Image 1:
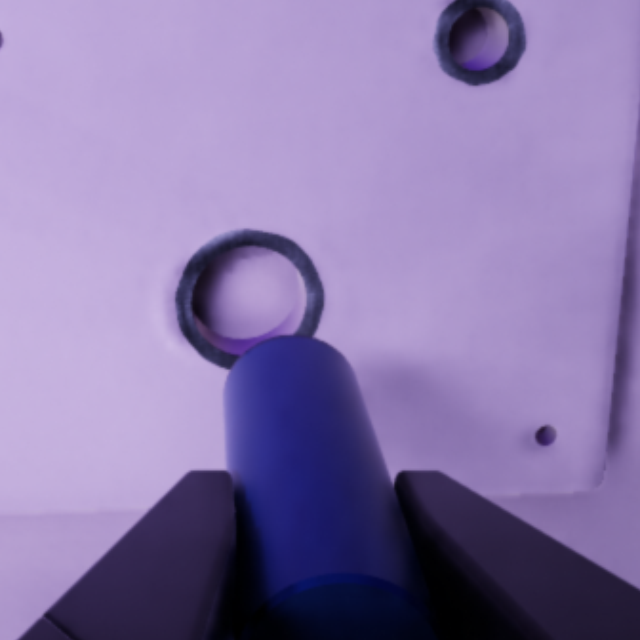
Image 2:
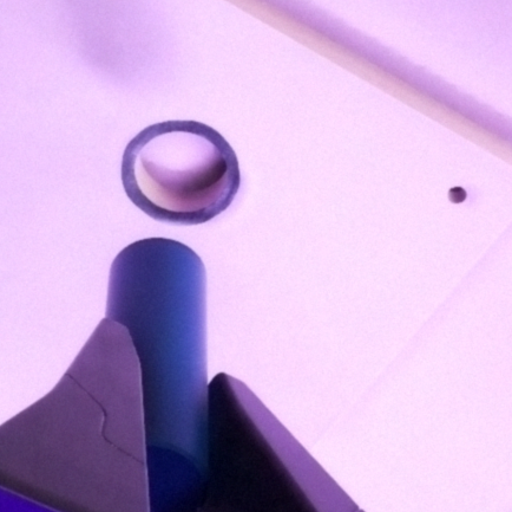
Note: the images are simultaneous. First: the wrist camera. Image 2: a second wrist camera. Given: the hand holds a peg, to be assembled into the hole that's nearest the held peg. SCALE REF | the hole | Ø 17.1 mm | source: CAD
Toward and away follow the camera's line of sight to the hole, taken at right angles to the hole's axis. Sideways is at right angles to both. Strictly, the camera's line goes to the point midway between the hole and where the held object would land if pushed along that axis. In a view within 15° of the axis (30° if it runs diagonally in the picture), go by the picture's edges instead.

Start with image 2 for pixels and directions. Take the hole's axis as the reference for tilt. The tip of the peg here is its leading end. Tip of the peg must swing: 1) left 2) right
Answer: 2
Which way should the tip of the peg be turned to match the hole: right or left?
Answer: Right
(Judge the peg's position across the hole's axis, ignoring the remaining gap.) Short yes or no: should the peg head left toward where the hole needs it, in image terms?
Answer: No
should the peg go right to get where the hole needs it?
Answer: yes
